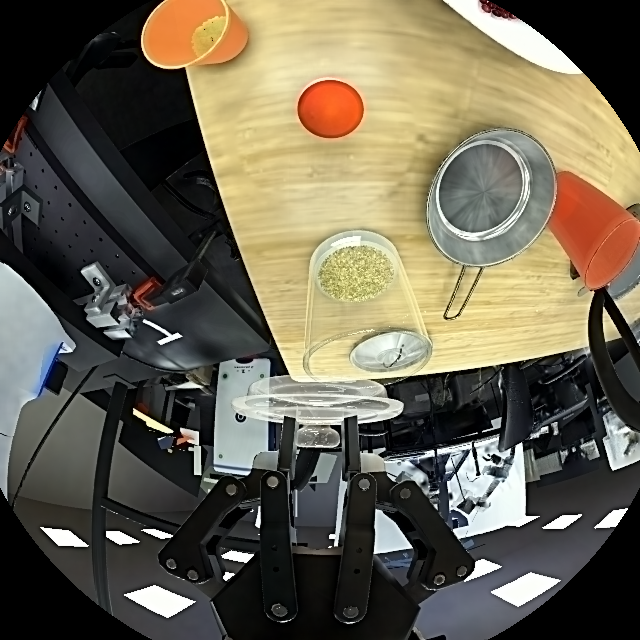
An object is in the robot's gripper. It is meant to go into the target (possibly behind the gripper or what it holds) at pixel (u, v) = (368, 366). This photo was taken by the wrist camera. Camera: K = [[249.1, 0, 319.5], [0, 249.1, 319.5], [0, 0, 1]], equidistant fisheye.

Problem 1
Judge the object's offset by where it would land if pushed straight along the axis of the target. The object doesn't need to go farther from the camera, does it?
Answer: Yes, it does.
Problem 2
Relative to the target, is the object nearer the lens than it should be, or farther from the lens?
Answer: Nearer
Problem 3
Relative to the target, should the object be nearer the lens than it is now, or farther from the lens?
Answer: Farther
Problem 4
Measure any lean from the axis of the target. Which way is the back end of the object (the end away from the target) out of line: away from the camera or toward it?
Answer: Away from the camera
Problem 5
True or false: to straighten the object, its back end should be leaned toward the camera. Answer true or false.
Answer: true
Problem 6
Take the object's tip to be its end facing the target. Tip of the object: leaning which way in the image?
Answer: Right
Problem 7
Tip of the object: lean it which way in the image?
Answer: Left
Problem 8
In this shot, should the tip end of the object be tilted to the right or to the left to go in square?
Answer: It should be tilted to the left.
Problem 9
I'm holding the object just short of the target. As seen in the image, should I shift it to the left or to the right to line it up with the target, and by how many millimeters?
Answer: To the right, 32 mm
